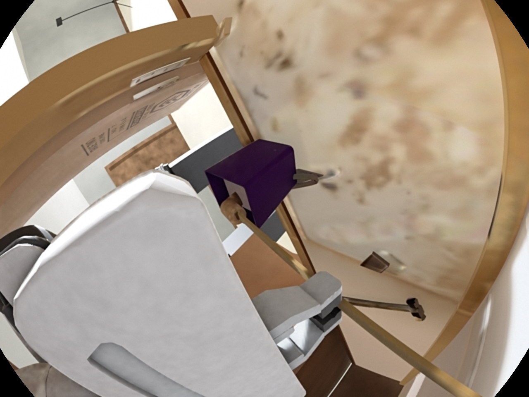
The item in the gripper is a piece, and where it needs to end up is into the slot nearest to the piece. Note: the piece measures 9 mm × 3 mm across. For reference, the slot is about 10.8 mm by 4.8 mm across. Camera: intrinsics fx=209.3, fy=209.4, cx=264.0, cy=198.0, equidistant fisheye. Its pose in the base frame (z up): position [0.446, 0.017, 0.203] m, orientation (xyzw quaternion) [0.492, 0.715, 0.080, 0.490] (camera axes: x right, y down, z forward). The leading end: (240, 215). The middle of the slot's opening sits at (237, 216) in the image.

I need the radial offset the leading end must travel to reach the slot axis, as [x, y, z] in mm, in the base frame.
[4.1, 2.4, 0.7]
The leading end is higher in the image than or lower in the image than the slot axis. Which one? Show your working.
Leading end at (240, 215), slot at (237, 216)
Gap along the axis ≈ 12.0 mm
Pushed straight in, it lands at (236, 212)
Its miss has a component of 3.6 px toward the top of the picture
Scale that way ≈ 0.79 px/mm
Offset = 3.6 / 0.79 = 4.6 mm
Answer: higher
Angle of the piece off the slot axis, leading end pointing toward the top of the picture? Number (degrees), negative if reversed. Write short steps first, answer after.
Leading end at (240, 215)
50 mm back along its center line: (259, 233)
If it were straight, that would be at (259, 233)
The difference has a component of 0.8 px toward the bottom of the picture
At about 0.96 px/mm, that's 0.8 / 0.96 = 0.8 mm
Its tail end leans asin(0.8 / 50) = 1° that way, so its leading end points toward the top of the picture
Answer: 1
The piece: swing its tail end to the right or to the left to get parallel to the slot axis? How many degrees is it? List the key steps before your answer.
Leading end at (240, 215)
50 mm back along its center line: (259, 233)
If it were straight, that would be at (259, 233)
The difference has a component of 0.1 px to the right
At about 0.99 px/mm, that's 0.1 / 0.99 = 0.1 mm
Its tail end leans asin(0.1 / 50) = 0° that way
Answer: 0°
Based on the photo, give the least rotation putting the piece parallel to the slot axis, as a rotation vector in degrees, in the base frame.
[0, 0, 1]
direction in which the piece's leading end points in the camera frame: [-0.47, -0.26, 0.84]
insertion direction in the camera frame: [-0.46, -0.25, 0.85]
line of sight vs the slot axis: 29°
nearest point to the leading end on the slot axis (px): (241, 219)
